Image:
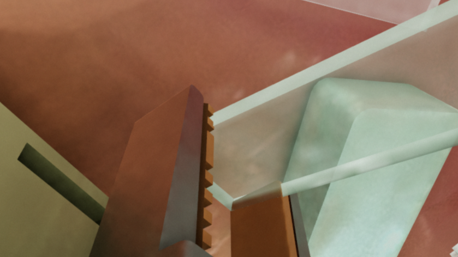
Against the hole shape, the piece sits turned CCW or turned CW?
CCW

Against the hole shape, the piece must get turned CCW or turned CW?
CW

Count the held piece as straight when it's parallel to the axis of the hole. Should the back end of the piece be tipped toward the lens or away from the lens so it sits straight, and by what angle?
Away from the lens, 9.8°

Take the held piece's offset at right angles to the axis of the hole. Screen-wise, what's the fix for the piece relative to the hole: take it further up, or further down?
Take it further up on the screen.

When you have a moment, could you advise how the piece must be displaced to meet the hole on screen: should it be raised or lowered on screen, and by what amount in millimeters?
Raised, 7.3 mm

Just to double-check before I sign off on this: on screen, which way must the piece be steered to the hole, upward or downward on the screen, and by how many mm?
Upward, 7.3 mm

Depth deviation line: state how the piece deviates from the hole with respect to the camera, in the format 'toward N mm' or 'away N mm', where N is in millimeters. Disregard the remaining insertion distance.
away 16.4 mm

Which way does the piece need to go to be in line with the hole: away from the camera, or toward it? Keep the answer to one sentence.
It needs to go toward the camera.

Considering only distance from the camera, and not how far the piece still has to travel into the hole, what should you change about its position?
Move it closer to the camera
